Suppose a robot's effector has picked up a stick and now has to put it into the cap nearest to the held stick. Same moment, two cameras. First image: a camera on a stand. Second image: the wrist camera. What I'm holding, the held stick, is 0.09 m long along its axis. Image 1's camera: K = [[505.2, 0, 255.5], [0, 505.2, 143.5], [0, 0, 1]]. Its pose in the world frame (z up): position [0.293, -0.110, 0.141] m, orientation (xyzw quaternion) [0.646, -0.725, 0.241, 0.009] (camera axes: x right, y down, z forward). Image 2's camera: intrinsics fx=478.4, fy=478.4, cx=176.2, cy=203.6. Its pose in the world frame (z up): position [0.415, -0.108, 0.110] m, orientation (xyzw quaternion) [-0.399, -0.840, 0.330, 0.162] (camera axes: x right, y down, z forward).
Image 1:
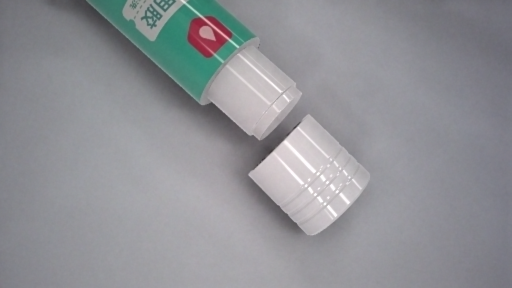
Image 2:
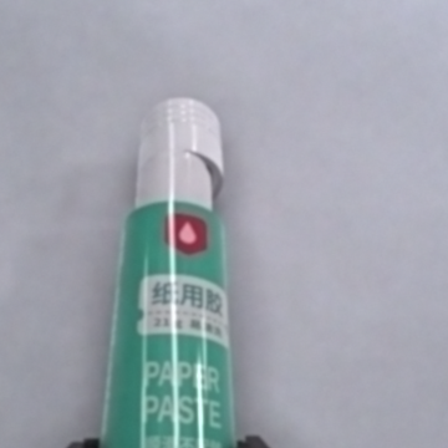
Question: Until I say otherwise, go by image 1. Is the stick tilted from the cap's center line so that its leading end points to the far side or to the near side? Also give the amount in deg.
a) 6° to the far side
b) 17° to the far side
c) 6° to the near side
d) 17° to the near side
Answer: c

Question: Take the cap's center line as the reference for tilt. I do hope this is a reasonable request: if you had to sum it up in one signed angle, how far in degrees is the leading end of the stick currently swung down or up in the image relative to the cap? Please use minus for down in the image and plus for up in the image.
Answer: +3°

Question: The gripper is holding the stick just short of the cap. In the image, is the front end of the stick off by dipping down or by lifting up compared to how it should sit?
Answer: up

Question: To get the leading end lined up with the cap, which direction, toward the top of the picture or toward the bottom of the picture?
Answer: Down

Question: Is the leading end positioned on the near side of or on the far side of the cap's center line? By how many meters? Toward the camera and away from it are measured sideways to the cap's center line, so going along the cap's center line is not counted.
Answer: Near side, 0.007 m

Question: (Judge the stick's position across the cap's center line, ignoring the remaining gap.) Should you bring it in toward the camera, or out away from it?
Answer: Out away from it
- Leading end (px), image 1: (281, 117)
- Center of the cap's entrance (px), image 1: (278, 144)
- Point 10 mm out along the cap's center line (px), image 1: (254, 120)
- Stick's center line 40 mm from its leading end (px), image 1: (177, 25)
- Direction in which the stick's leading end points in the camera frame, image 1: [0.74, 0.67, -0.11]
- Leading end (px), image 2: (174, 171)
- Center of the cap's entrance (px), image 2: (180, 183)
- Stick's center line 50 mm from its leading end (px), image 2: (170, 354)
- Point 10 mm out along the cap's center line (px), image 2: (180, 208)
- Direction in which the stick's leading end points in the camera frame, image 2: [0.02, -0.80, 0.60]
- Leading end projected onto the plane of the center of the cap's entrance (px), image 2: (174, 159)
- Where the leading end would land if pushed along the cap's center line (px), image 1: (293, 129)
